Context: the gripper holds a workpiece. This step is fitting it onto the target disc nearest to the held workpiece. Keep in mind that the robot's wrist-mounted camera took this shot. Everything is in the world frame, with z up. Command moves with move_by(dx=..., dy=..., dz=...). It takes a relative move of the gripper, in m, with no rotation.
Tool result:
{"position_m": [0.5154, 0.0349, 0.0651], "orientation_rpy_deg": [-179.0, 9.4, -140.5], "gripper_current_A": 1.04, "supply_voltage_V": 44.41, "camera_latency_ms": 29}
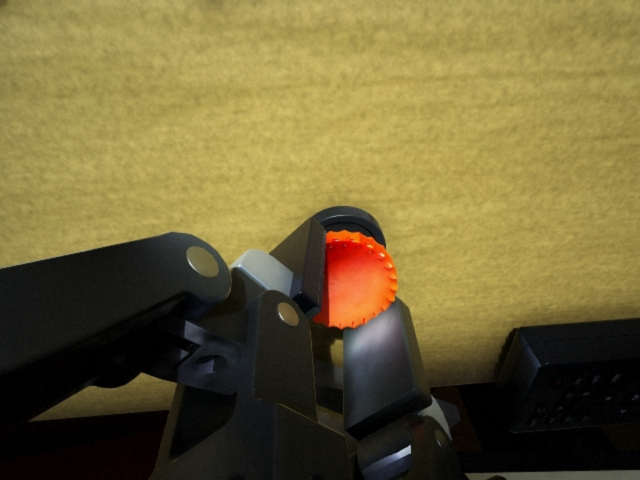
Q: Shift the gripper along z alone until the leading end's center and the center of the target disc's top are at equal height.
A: move_by(dx=0.0000, dy=0.0000, dz=-0.0198)

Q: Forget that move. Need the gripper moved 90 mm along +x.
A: move_by(dx=0.0900, dy=0.0000, dz=0.0000)
